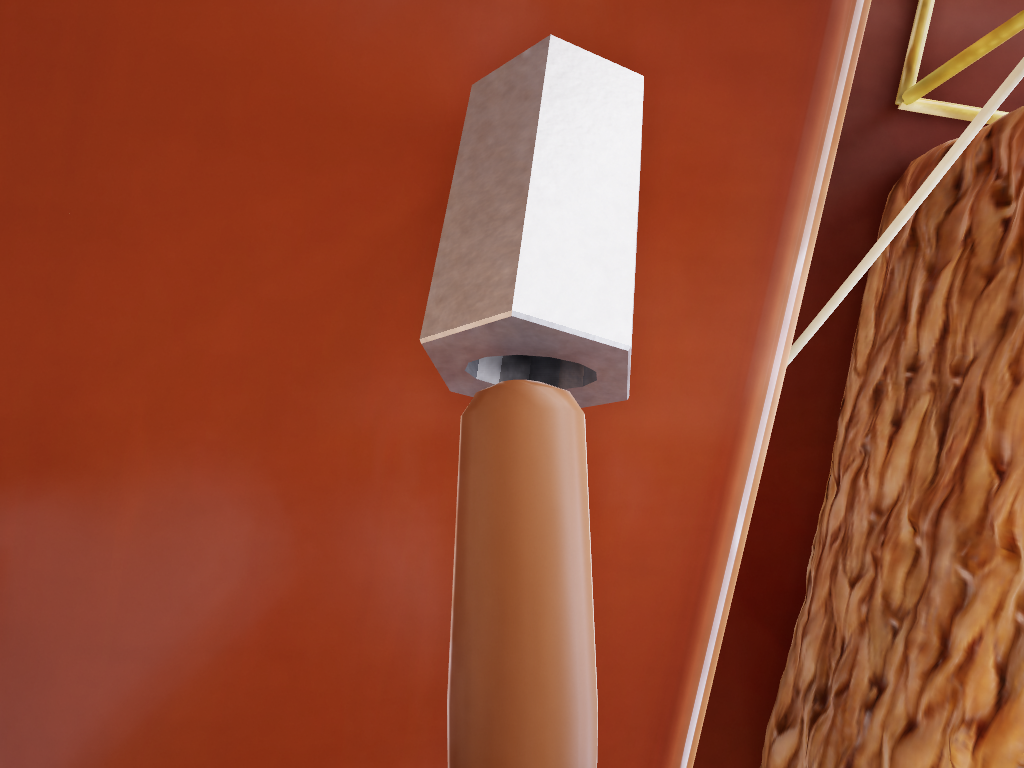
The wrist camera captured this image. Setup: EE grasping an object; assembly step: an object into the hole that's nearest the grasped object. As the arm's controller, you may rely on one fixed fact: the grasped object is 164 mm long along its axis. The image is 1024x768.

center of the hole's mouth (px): [529, 373]
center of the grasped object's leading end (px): [521, 387]
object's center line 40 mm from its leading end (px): [520, 710]
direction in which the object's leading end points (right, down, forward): [0.01, -0.98, 0.20]
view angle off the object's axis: 78.7°
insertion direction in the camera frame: [0.12, -0.91, 0.40]
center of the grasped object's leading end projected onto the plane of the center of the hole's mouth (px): [524, 362]

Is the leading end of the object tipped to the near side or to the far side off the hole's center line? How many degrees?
near side, 12.0°

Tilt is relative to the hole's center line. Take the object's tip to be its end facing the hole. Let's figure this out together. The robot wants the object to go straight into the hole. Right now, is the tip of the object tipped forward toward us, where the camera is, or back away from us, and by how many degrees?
Forward toward us, 12.0 degrees.

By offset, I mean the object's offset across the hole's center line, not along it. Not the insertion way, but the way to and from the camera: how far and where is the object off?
3.4 mm too close to the camera

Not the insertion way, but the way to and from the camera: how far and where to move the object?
3.4 mm farther from the camera

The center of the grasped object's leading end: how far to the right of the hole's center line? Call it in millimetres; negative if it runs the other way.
-0.8

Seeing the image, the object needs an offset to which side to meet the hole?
The right

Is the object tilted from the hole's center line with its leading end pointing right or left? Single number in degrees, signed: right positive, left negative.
-6.7

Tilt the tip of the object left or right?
Right
